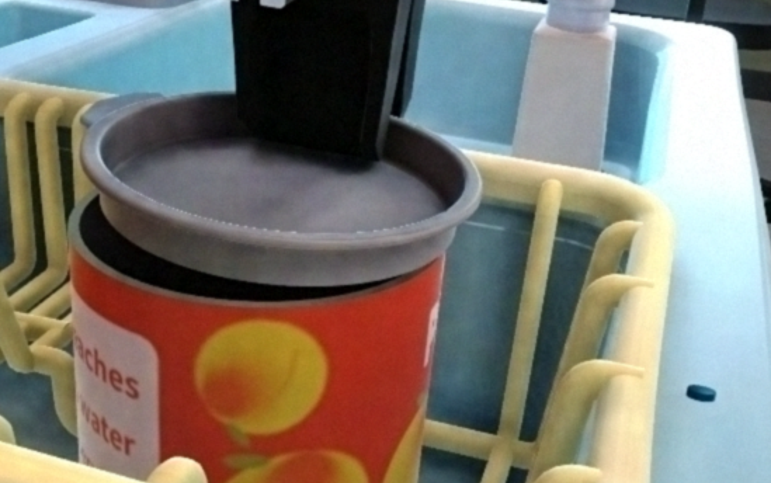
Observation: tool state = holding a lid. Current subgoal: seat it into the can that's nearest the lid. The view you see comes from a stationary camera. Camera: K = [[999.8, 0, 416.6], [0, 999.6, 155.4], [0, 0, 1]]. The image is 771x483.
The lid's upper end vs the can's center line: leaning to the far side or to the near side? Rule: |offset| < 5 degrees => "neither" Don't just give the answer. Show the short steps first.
If it were straight, the lid would be seen about 67° from end-on
It's seen about 66° from end-on
Its upper end leans 67 - 66 = 1° to the near side, so its bottom points to the far side
Final answer: neither
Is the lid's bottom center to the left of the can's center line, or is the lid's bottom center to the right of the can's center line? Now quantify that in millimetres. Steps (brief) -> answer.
Bottom at (282, 201), can at (263, 219)
Gap along the axis ≈ 4.2 mm
Pushed straight in, it lands at (282, 224)
Its miss has a component of 18.9 px right
Scale that way ≈ 5.92 px/mm
Offset = 18.9 / 5.92 = 3.2 mm
Final answer: right, 3.2 mm
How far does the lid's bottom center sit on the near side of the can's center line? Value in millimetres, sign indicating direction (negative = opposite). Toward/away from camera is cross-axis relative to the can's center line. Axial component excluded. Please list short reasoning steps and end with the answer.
Bottom at (282, 201), can at (263, 219)
Gap along the axis ≈ 4.2 mm
Pushed straight in, it lands at (282, 224)
Its miss has a component of 4.8 px to the near side
Scale that way ≈ 2.38 px/mm
Offset = 4.8 / 2.38 = 2.0 mm
Final answer: 2.0
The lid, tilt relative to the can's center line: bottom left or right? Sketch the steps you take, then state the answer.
Bottom at (282, 201)
10 mm back along its center line: (289, 146)
If it were straight, that would be at (285, 145)
The difference has a component of 3.7 px right
At about 6.11 px/mm, that's 3.7 / 6.11 = 0.6 mm
Its upper end leans asin(0.6 / 10) = 3° that way, so its bottom points left
Final answer: left
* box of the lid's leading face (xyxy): [100, 138, 455, 286]
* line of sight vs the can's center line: 66 degrees
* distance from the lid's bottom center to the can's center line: 3.8 mm
